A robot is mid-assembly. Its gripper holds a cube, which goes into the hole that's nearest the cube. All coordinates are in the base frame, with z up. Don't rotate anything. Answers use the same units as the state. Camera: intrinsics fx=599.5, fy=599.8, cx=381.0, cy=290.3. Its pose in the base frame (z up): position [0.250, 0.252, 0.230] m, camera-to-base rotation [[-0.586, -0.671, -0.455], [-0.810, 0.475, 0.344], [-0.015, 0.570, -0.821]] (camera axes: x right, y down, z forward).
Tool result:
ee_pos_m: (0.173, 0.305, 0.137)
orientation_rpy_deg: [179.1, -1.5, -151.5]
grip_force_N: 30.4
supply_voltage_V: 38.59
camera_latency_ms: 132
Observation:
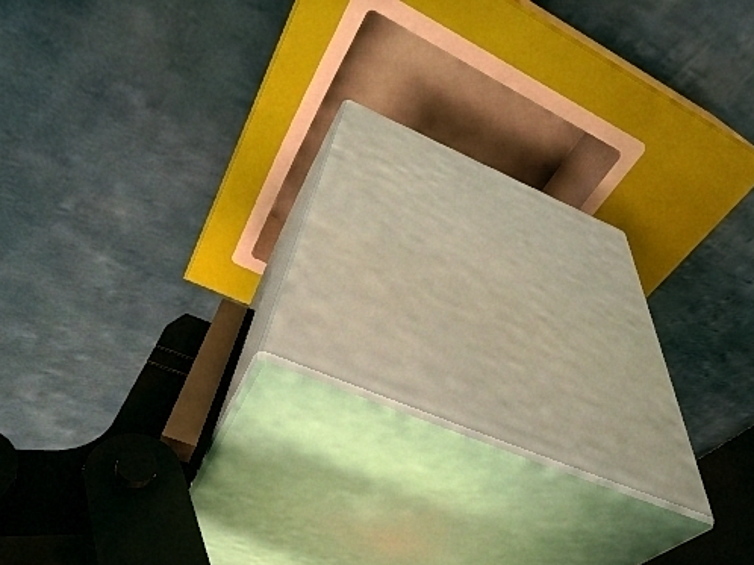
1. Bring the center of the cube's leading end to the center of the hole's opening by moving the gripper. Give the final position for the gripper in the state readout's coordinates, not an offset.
(0.180, 0.297, 0.120)
